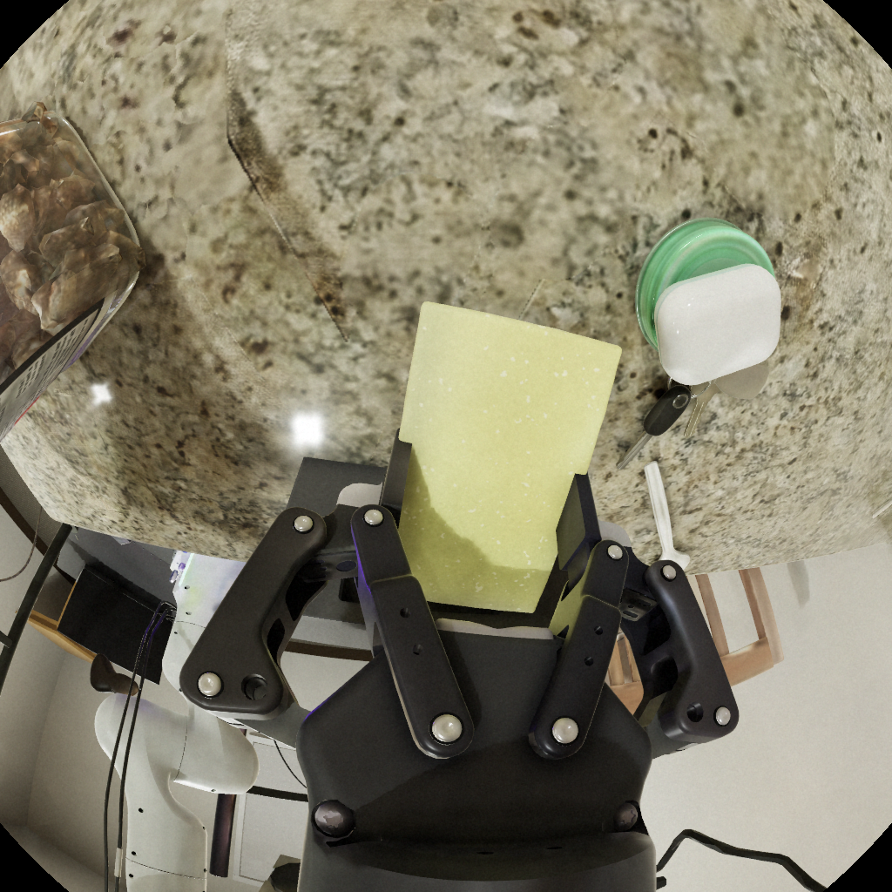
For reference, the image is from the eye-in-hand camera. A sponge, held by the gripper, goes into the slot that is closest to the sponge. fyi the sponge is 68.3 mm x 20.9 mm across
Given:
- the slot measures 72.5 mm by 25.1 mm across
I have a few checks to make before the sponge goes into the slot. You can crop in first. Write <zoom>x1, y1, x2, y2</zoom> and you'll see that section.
<zoom>190, 220, 700, 730</zoom>
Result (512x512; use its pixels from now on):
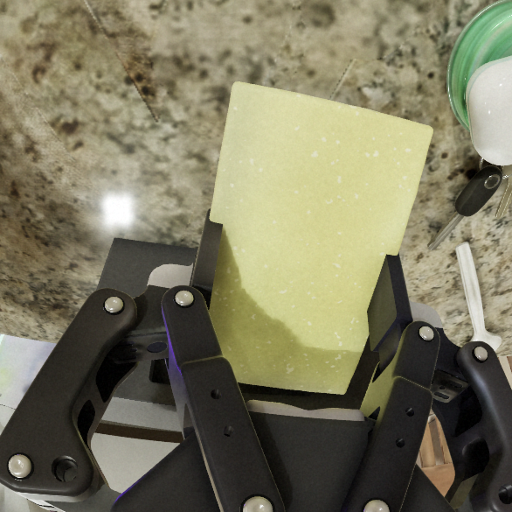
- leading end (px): (267, 373)
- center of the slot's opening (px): (233, 366)
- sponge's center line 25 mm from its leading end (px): (279, 326)
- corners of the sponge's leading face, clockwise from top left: (193, 346), (337, 367), (345, 396), (186, 376)
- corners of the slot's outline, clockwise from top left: (156, 333), (310, 349), (314, 396), (147, 382)
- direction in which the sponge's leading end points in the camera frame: [-0.19, 0.93, 0.33]
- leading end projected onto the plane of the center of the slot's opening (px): (265, 377)
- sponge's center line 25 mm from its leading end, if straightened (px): (279, 344)

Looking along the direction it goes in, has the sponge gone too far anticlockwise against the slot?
No

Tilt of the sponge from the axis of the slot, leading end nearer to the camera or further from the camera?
nearer

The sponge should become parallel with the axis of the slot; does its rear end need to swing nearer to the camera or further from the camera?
nearer
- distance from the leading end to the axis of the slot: 15 mm
